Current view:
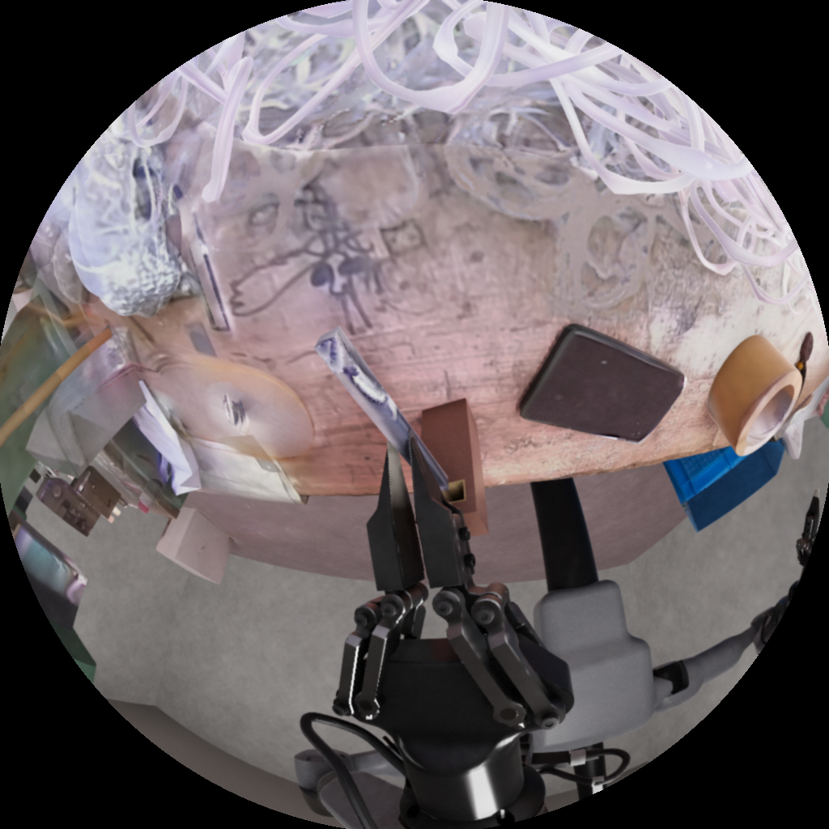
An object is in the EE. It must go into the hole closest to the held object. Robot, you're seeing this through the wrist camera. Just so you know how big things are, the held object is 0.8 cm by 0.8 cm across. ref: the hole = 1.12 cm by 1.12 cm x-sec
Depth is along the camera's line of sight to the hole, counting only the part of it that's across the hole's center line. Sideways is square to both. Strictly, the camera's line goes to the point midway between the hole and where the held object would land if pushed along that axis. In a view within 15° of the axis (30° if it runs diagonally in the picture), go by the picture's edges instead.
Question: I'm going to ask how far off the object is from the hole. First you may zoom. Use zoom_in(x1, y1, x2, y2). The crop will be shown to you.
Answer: zoom_in(390, 430, 490, 530)
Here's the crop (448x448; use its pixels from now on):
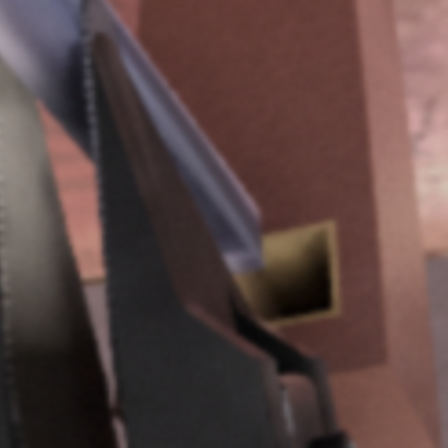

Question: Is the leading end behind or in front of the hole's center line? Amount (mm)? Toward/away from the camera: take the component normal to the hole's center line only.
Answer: 4.6 mm behind

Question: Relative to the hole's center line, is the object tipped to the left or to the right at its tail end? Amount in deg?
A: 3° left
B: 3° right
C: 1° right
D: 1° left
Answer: A

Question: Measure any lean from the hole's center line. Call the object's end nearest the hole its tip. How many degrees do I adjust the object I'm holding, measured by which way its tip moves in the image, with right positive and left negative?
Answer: -3°

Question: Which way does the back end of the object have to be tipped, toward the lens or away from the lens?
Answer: Away from the lens

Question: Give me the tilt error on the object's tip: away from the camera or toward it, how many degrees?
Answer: Away from the camera, 2°

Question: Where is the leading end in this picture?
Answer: (229, 247)

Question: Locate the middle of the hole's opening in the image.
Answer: (283, 277)

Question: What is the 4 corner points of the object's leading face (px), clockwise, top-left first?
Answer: (195, 227), (259, 210), (264, 268), (199, 285)

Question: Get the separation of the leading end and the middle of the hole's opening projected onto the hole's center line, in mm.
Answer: 4.4

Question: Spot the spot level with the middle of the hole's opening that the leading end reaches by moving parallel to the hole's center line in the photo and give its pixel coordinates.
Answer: (242, 266)

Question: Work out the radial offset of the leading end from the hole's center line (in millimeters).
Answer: 5.7
